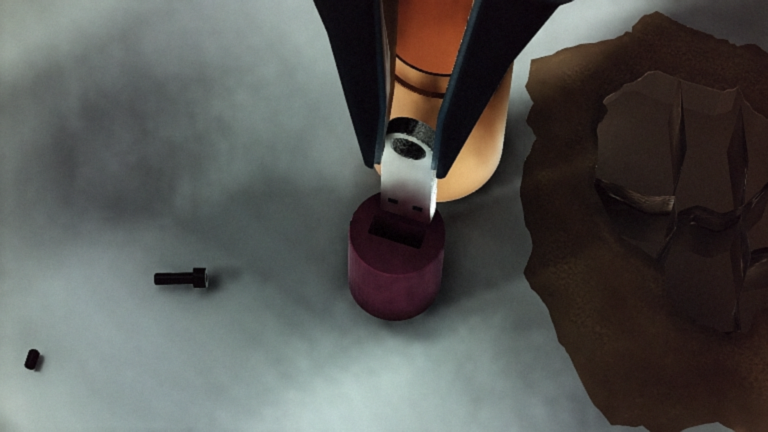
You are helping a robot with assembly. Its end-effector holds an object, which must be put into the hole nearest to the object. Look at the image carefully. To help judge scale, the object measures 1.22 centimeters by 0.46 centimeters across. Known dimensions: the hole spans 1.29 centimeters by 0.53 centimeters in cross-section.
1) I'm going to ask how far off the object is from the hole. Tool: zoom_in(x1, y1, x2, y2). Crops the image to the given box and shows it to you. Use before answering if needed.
zoom_in(320, 110, 530, 320)
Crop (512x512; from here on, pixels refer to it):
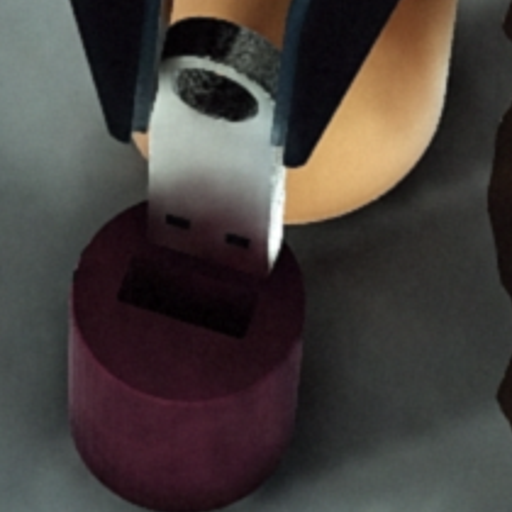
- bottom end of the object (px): [214, 241]
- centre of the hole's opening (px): [188, 296]
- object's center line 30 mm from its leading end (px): [221, 89]
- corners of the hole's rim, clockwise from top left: [133, 253], [261, 293], [243, 340], [115, 299]
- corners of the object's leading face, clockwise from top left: [161, 202], [282, 241], [266, 280], [145, 242]
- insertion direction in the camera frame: [-0.02, 0.44, 0.90]
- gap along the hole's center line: 1.7 mm
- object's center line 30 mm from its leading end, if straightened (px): [223, 95]
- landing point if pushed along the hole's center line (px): [213, 249]
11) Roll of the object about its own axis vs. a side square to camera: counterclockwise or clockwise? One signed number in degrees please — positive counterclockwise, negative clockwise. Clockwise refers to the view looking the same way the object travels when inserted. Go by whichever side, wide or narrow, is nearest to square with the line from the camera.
-17
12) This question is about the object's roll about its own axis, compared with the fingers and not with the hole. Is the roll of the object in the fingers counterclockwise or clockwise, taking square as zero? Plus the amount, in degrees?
clockwise, 9°
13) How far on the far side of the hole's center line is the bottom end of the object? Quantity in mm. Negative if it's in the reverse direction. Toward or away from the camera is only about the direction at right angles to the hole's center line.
5.2
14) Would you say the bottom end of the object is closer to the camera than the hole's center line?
no
